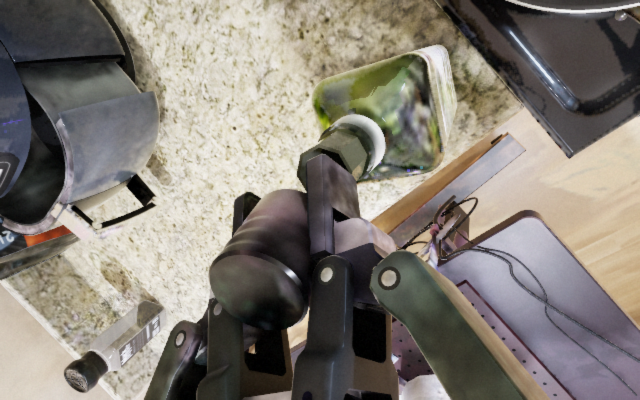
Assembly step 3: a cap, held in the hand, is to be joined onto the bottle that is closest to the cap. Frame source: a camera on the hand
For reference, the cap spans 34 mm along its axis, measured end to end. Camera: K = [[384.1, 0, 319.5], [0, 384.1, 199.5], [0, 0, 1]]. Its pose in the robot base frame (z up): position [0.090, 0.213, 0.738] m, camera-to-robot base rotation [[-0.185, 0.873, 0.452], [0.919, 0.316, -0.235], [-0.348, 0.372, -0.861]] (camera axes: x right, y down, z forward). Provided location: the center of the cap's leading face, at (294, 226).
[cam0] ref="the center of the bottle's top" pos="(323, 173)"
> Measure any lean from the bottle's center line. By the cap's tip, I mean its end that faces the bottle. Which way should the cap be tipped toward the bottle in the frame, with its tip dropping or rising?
dropping
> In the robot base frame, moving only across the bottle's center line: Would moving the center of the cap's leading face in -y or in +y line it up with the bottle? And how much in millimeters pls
-y, 3 mm
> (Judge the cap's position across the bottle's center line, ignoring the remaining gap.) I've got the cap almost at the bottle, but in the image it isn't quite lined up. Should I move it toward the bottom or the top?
top
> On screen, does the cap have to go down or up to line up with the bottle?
Up
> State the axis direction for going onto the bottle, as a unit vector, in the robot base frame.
[0.00, 0.00, -1.00]
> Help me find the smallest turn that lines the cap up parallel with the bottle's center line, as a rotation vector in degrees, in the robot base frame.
[6, -7, 0]
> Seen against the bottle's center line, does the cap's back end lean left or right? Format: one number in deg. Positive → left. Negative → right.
-5
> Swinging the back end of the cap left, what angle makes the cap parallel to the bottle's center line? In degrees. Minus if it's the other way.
5
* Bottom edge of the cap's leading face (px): (297, 259)
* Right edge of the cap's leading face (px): (336, 231)
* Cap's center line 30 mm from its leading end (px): (262, 284)
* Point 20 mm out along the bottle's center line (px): (305, 189)
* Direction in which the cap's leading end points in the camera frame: [0.27, -0.51, 0.82]
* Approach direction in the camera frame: [0.35, -0.37, 0.86]
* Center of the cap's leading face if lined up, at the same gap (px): (290, 203)
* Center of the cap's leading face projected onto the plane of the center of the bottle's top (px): (326, 192)
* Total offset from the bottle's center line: 9 mm
